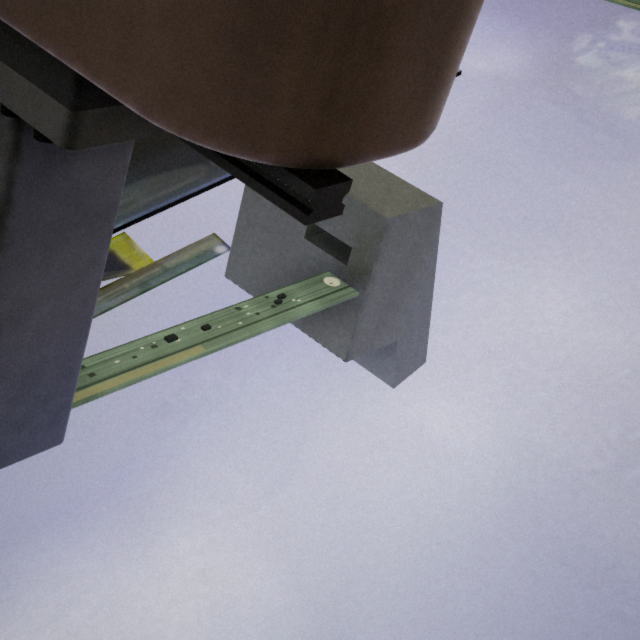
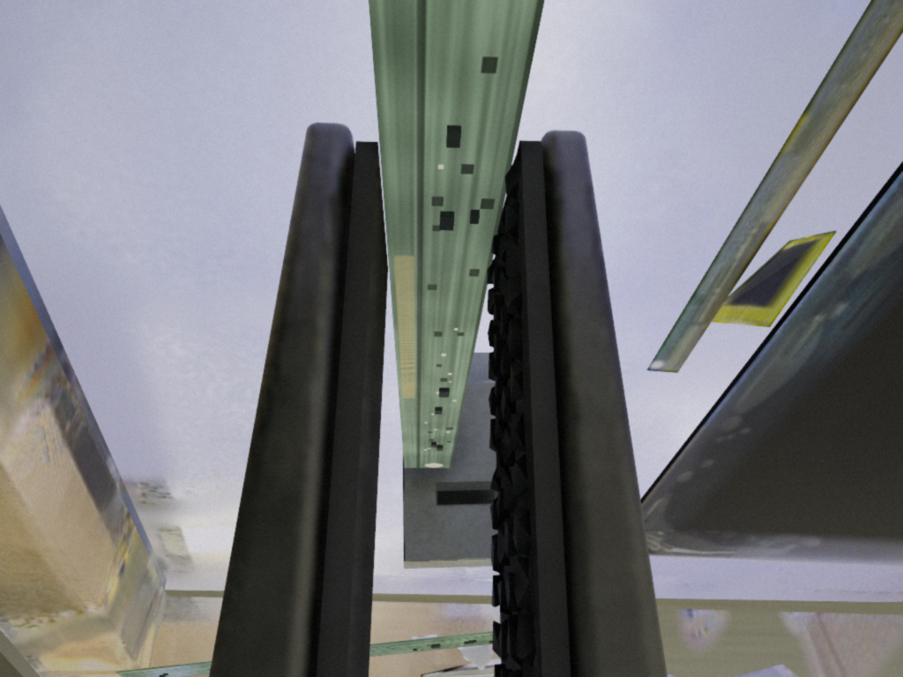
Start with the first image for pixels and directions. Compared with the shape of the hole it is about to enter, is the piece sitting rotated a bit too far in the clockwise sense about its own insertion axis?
Yes
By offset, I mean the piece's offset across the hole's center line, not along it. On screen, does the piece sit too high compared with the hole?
No
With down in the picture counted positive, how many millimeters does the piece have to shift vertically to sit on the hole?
-12.1 mm
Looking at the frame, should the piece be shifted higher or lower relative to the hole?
Higher
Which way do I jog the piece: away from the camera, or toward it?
away
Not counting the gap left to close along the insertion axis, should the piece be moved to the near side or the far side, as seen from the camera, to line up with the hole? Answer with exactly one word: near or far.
far
